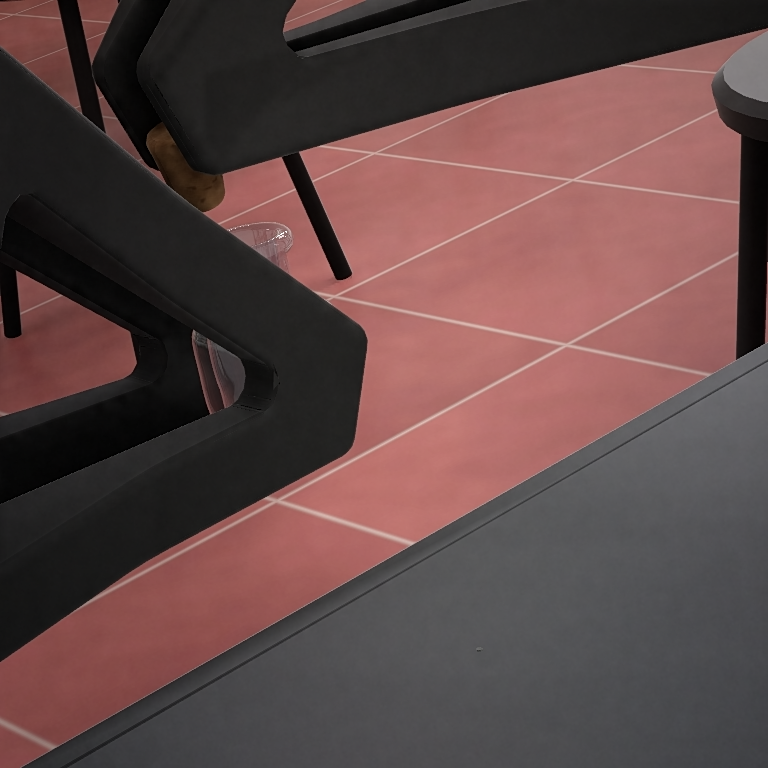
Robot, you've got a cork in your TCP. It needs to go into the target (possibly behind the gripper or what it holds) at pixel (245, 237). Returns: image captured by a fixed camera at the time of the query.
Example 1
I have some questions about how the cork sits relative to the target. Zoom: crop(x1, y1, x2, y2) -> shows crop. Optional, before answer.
crop(90, 80, 320, 310)
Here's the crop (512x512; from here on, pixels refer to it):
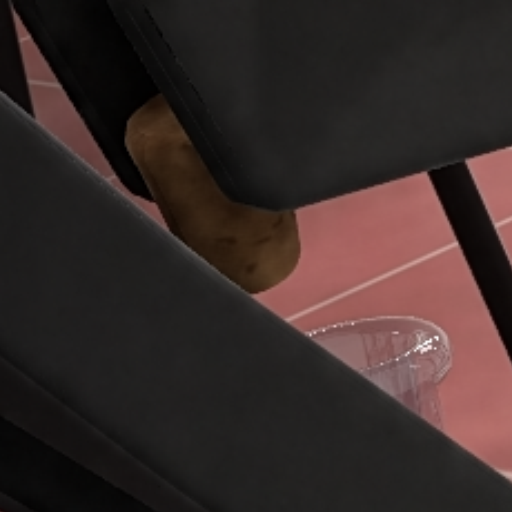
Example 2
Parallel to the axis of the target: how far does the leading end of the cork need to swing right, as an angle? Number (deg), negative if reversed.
-2
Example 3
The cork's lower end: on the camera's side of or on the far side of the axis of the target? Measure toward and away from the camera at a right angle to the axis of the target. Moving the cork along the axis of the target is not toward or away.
camera's side
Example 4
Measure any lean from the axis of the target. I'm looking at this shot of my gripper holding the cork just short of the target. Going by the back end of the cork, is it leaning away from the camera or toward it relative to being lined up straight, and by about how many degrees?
Toward the camera, 10°
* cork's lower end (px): (251, 278)
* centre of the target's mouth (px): (347, 349)
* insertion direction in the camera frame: [0.21, 0.91, 0.36]
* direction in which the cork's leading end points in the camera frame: [0.21, 0.83, 0.51]
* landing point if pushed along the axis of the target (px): (279, 390)
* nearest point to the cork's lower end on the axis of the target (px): (319, 239)
